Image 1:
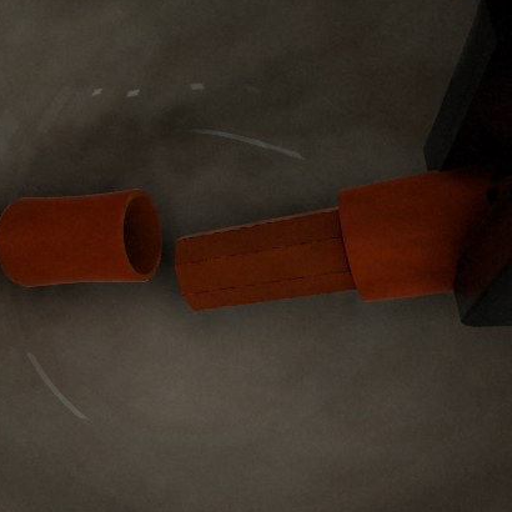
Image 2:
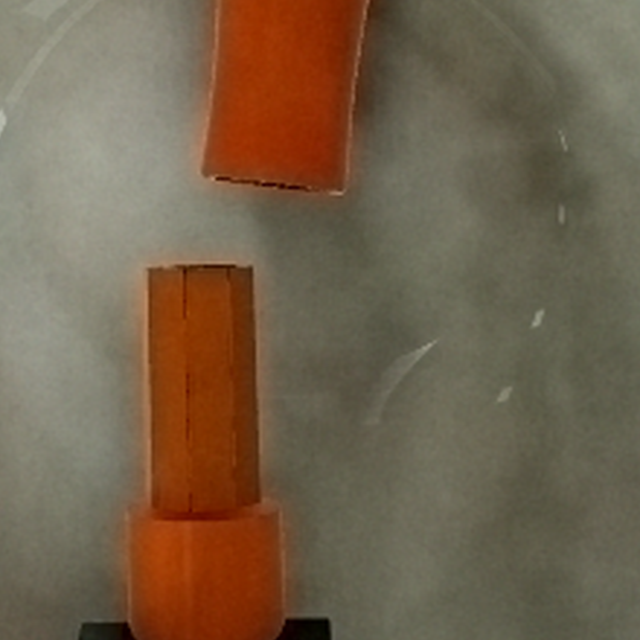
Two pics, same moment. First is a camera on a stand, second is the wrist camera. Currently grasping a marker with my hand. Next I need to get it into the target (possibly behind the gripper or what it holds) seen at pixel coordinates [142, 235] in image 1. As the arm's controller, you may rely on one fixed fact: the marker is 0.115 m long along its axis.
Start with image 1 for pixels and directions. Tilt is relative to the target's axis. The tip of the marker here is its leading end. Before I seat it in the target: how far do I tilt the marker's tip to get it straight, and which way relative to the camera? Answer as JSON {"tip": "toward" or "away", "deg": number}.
{"tip": "away", "deg": 4}

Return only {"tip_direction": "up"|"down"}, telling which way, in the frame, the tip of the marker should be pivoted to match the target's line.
{"tip_direction": "up"}

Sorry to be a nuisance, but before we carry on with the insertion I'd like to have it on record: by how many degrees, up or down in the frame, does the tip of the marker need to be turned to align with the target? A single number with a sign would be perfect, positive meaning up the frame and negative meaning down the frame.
+7°

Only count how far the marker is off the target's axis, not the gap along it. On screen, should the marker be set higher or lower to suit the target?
higher

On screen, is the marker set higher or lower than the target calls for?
lower

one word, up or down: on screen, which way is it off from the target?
down

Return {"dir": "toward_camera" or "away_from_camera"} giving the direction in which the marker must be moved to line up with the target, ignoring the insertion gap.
{"dir": "away_from_camera"}

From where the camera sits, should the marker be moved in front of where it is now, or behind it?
behind

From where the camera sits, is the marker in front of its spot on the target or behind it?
in front
